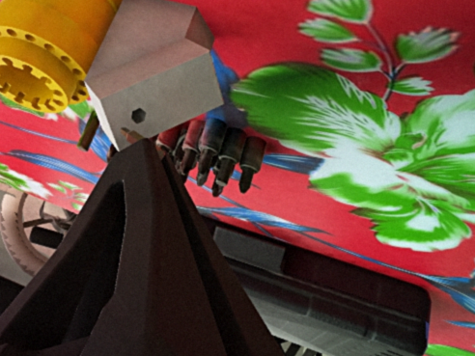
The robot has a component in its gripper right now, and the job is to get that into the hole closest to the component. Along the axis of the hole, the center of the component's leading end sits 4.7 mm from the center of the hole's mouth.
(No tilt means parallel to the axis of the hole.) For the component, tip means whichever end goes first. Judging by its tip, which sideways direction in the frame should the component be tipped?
Right

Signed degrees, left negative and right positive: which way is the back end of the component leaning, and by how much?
+6°

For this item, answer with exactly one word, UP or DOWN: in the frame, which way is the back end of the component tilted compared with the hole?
UP

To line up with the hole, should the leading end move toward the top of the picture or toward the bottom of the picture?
Up

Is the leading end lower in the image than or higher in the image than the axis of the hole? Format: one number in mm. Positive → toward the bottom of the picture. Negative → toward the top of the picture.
+2
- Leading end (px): [121, 129]
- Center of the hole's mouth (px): [138, 115]
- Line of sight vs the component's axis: 29 degrees
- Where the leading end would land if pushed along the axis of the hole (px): [117, 124]
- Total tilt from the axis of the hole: 8 degrees
